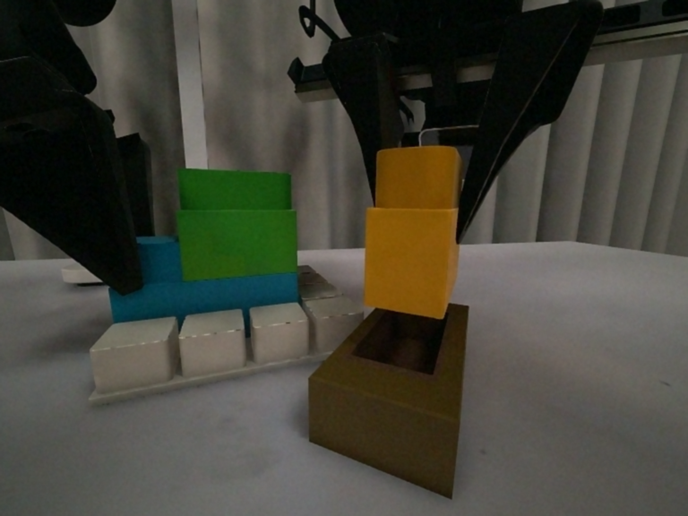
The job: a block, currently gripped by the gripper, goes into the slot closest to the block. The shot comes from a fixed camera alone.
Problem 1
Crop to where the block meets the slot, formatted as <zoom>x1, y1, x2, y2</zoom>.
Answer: <zoom>210, 120, 540, 450</zoom>
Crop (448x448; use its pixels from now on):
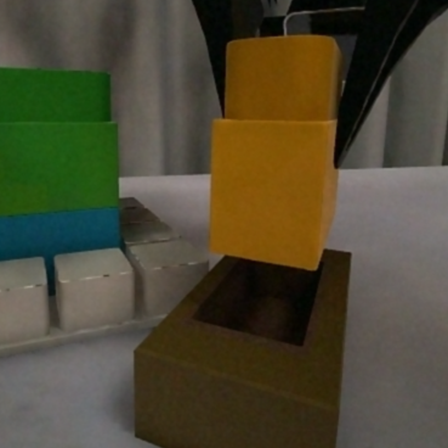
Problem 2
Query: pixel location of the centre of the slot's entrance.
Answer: (268, 285)
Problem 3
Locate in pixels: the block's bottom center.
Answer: (281, 230)
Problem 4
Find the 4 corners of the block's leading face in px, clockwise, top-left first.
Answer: (207, 252), (261, 205), (335, 214), (316, 271)
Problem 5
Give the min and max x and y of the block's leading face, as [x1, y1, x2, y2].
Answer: [207, 205, 335, 271]
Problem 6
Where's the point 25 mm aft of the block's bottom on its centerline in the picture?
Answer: (286, 156)
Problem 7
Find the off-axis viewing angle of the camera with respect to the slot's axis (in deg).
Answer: 65
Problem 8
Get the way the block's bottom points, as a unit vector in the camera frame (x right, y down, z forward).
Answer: [-0.01, 0.98, 0.20]
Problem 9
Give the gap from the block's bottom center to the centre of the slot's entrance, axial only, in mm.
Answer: 19.3
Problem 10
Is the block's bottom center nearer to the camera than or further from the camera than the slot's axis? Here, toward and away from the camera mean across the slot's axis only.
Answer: further
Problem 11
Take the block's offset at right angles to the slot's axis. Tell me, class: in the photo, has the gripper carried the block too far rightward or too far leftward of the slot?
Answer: It has carried it too far rightward.
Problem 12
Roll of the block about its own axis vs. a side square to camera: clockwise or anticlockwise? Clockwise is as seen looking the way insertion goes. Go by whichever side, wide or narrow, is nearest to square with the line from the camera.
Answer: clockwise
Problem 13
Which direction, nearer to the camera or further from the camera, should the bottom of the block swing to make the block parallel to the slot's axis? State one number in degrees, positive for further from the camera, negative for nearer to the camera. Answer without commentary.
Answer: 0
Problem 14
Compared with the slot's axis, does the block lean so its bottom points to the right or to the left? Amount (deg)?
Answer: 0°
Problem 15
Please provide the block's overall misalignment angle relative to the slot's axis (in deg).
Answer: 0
